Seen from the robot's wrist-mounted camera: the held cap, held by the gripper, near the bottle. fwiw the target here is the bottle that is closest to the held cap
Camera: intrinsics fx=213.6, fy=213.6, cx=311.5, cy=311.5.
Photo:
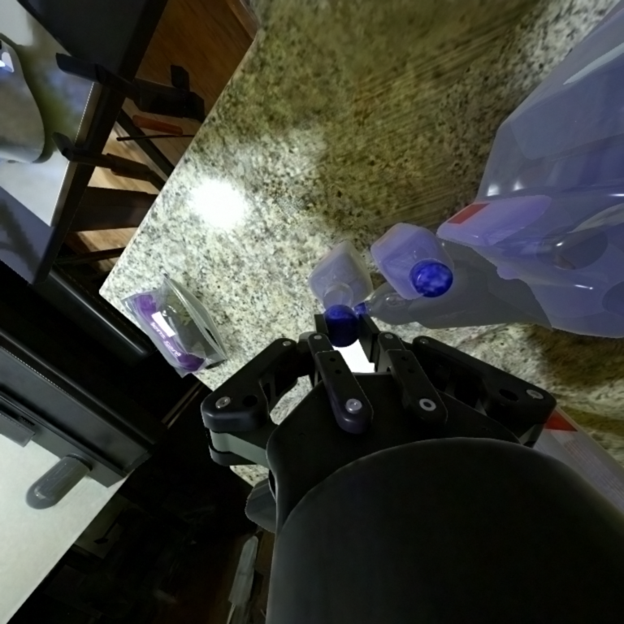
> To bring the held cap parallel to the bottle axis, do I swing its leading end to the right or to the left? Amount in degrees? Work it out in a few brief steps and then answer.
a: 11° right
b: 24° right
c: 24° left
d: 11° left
Leading end at x=338, y=321
10 mm back along its center line: x=340, y=326
If it were straight, that would be at x=338, y=327
The difference has a component of 2.4 px to the right
At about 1.27 px/mm, that's 2.4 / 1.27 = 1.9 mm
Its rear end leans asin(1.9 / 10) = 11° that way, so its leading end points to the left
So: a

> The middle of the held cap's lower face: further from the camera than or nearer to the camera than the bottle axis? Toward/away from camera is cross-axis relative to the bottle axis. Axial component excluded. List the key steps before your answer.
Leading end at x=338, y=321, bottle at x=336, y=303
Gap along the axis ≈ 26.9 mm
Pushed straight on, it lands at x=340, y=308
Its miss has a component of 5.0 px further from the camera
Scale that way ≈ 0.97 px/mm
Offset = 5.0 / 0.97 = 5.2 mm
So: Further
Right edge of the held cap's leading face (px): x=356, y=322
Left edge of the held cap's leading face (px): x=320, y=320
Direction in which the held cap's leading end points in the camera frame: [-0.03, -0.39, 0.92]
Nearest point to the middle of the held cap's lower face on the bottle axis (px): x=335, y=315
